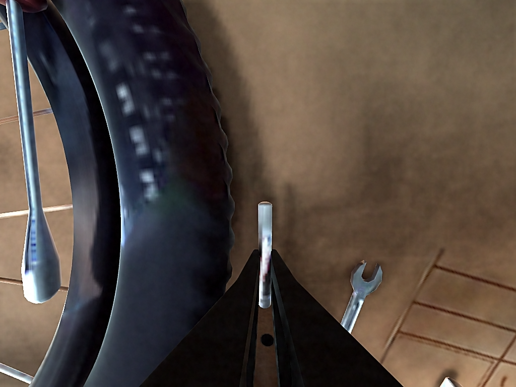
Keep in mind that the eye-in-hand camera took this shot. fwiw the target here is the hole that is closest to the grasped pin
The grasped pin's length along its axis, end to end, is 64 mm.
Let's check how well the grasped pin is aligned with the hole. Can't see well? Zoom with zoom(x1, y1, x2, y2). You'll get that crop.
zoom(190, 240, 330, 380)
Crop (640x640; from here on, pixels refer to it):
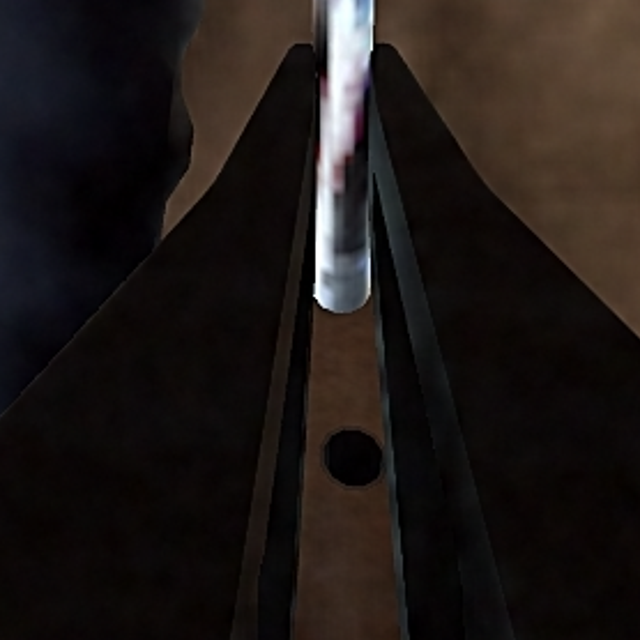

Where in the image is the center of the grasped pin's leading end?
(341, 295)

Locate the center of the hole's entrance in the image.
(353, 457)

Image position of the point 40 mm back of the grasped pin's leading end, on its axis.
(342, 21)

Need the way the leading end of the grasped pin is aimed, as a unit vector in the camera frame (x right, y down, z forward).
[0.01, 0.97, 0.24]

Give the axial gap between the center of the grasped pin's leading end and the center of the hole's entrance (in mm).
22.7 mm

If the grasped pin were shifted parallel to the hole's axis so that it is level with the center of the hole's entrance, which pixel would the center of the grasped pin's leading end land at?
(329, 442)

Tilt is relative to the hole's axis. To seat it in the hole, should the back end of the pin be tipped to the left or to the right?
right

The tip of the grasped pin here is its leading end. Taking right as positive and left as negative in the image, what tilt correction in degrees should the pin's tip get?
-4°

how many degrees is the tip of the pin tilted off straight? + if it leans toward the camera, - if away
-4°

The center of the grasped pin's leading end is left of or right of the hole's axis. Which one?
left

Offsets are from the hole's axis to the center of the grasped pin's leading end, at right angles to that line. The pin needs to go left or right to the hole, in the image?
Right

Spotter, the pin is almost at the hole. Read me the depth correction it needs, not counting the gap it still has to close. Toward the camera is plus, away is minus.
+1.6 mm
